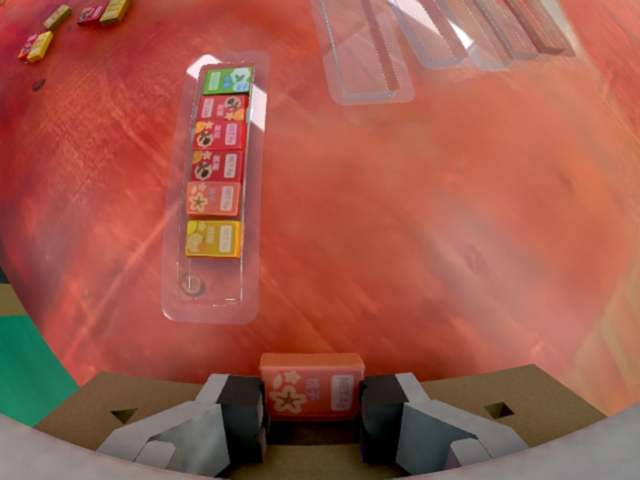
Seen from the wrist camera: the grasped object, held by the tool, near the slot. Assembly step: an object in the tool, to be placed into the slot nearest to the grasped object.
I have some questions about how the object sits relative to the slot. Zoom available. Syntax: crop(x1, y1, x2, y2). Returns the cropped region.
crop(190, 250, 420, 480)
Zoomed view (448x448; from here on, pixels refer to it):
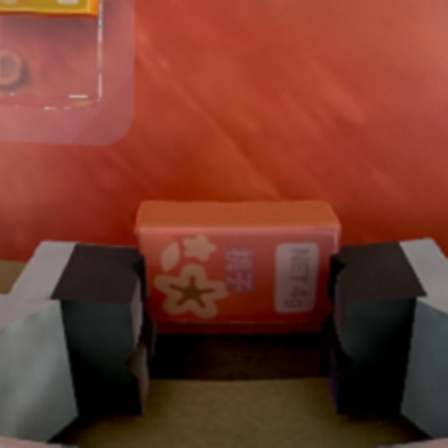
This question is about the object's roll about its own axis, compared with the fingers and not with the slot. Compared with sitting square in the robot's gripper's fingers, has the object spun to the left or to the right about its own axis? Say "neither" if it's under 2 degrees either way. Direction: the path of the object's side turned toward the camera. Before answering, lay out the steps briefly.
Across its leading end, its midline runs from (145, 313) to (330, 311)
Square in the fingers, that would run from (145, 313) to (330, 312)
So it's rolled about 0°
So: neither
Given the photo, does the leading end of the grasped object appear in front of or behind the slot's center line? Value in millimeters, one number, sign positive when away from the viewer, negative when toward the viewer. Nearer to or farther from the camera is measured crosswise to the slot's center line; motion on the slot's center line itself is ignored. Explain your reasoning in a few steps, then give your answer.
Leading end at (237, 315), slot at (237, 356)
Gap along the axis ≈ 7.7 mm
Pushed straight in, it lands at (238, 355)
Its miss has a component of 0.7 px away from the viewer
Scale that way ≈ 4.06 px/mm
Offset = 0.7 / 4.06 = 0.2 mm
So: 0.2
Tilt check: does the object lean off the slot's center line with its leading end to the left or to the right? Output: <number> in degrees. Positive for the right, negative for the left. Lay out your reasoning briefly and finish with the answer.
Leading end at (237, 315)
10 mm back along its center line: (237, 260)
If it were straight, that would be at (237, 256)
The difference has a component of 0.3 px to the right
At about 7.46 px/mm, that's 0.3 / 7.46 = 0.0 mm
Its back end leans asin(0.0 / 10) = 0° that way
So: 0
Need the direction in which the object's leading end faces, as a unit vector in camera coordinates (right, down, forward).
[0.00, 0.98, 0.19]
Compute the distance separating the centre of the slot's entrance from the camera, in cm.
9.8 cm
